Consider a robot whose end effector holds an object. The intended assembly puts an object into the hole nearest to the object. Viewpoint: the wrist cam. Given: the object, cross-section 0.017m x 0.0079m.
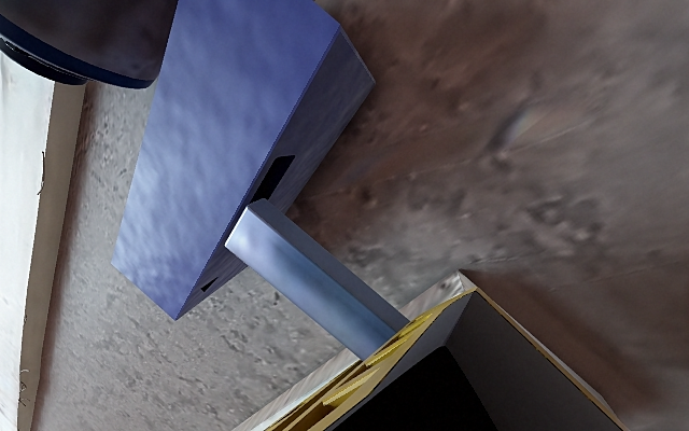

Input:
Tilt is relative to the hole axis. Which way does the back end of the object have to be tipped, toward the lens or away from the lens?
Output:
Toward the lens
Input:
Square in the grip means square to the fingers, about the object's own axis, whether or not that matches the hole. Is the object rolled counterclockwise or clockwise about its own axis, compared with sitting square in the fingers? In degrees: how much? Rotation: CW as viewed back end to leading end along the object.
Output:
counterclockwise, 1 degree
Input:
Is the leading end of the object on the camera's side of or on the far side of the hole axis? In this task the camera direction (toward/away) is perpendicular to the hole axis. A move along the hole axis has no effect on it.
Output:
camera's side
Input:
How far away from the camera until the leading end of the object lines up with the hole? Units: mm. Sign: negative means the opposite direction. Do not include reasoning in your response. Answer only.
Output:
+5
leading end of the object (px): [243, 221]
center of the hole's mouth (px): [271, 181]
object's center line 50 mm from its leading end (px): [376, 332]
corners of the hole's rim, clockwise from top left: [276, 157], [296, 154], [267, 200], [245, 209]
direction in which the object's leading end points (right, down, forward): [-0.76, -0.65, -0.02]
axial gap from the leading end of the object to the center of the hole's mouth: 4 mm
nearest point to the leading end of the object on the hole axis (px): [281, 190]
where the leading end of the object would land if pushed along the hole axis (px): [231, 211]
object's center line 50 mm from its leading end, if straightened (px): [375, 338]
